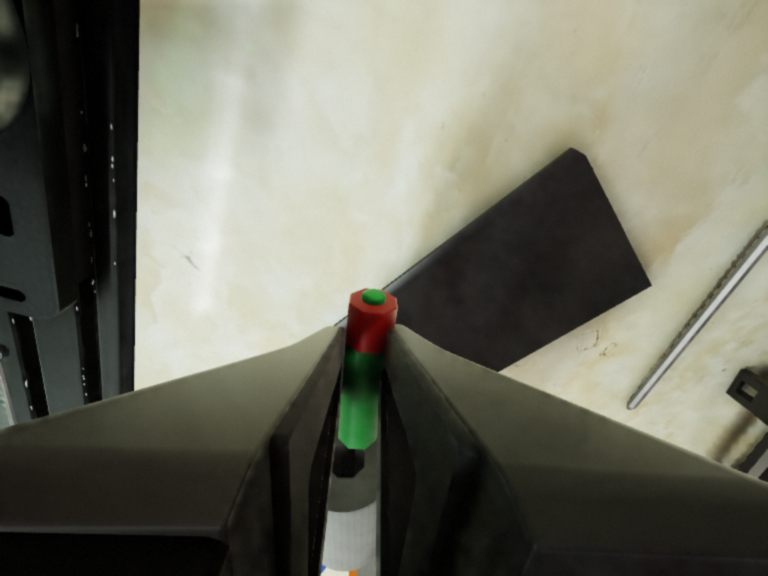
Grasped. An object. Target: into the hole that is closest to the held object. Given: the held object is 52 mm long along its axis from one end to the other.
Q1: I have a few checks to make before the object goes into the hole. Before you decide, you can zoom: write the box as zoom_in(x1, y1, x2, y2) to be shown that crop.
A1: zoom_in(240, 330, 460, 550)
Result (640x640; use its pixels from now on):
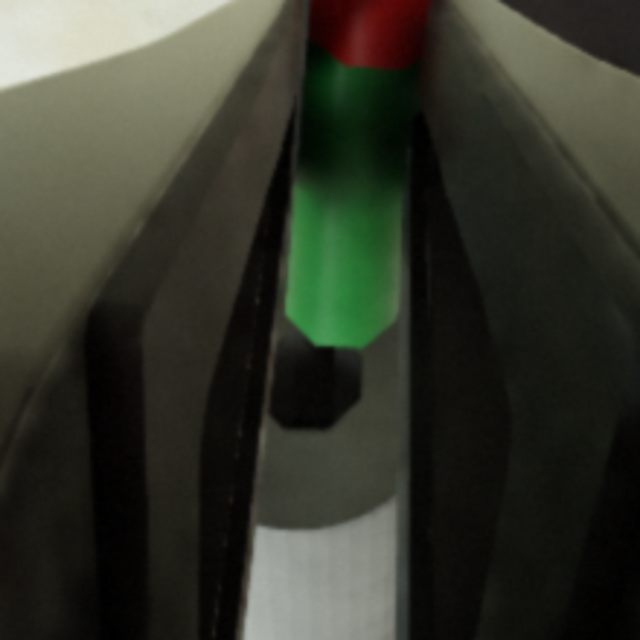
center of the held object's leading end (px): [341, 300]
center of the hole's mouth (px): [309, 377]
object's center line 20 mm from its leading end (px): [357, 168]
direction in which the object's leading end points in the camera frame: [-0.12, 0.87, 0.47]
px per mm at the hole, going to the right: 8.1
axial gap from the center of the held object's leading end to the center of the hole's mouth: 19.7 mm
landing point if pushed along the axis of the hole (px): [341, 405]
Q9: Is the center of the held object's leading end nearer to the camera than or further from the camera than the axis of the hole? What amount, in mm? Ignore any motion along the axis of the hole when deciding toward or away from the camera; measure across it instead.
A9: 3.9 mm nearer
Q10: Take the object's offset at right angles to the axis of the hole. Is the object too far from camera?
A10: No
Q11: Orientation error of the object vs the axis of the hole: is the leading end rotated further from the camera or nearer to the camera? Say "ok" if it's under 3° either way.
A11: ok
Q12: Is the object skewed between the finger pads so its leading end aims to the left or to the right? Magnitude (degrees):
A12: 0°
